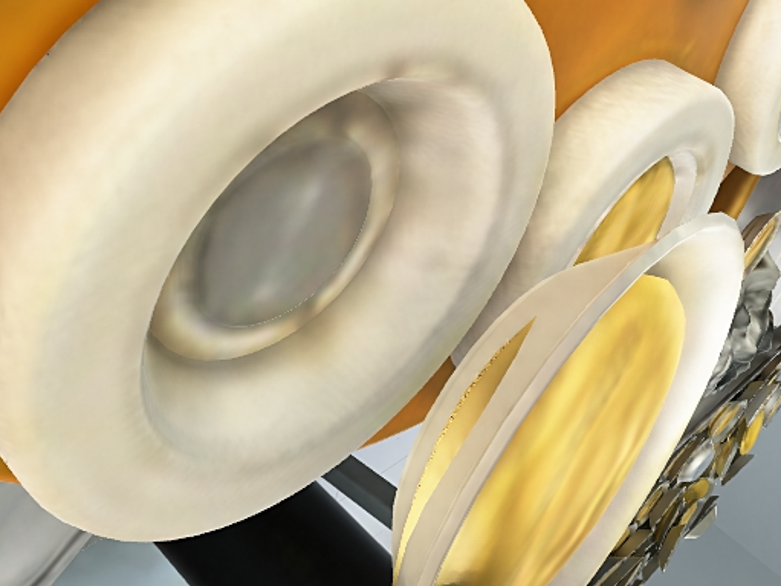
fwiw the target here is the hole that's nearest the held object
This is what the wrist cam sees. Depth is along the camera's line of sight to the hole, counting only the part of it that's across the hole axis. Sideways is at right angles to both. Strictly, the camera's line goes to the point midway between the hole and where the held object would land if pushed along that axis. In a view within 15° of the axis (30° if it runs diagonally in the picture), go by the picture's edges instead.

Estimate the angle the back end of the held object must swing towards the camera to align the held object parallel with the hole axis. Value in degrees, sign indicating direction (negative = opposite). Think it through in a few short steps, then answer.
If it were straight, the held object would be seen about 74° from end-on
It's seen about 70° from end-on
Its back end leans 74 - 70 = 4° closer to the camera, so its leading end points farther from the camera
=> -4
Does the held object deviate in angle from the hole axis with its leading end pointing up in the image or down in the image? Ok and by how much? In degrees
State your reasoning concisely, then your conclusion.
Leading end at x=508, y=415
10 mm back along its center line: x=567, y=456
If it were straight, that would be at x=564, y=461
The difference has a component of 6.1 px up in the image
At about 7.51 px/mm, that's 6.1 / 7.51 = 0.8 mm
Its back end leans asin(0.8 / 10) = 5° that way, so its leading end points down in the image
=> 5 degrees down
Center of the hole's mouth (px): x=345, y=281
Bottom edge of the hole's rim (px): x=196, y=459
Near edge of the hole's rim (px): x=230, y=186
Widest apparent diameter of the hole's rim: 457 px
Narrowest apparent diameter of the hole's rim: 239 px
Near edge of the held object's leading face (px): x=449, y=368
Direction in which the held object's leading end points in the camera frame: [-0.76, -0.45, 0.48]
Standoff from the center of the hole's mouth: 34.5 mm
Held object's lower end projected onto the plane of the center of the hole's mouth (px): x=343, y=279
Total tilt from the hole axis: 6 degrees
